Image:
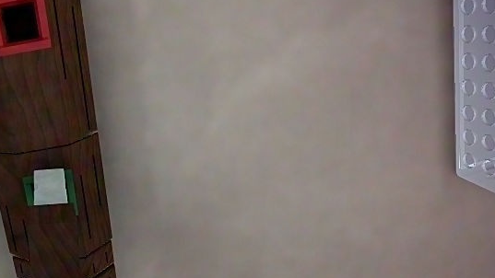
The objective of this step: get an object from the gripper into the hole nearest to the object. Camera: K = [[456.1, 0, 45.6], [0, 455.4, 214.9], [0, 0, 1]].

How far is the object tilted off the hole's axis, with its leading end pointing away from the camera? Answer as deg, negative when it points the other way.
-13
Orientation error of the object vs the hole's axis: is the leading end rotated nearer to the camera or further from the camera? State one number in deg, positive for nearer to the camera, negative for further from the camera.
13
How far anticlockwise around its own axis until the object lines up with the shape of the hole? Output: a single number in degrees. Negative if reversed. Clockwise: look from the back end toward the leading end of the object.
6
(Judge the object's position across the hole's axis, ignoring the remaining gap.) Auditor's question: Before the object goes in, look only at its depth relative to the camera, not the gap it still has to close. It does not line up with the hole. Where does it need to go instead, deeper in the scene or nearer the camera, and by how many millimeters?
Deeper in the scene, 9 mm
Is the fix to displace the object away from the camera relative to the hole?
Yes
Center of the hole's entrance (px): x=50, y=196
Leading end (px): x=49, y=178
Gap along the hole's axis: 4 mm
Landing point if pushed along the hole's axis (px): x=49, y=175
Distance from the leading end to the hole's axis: 9 mm
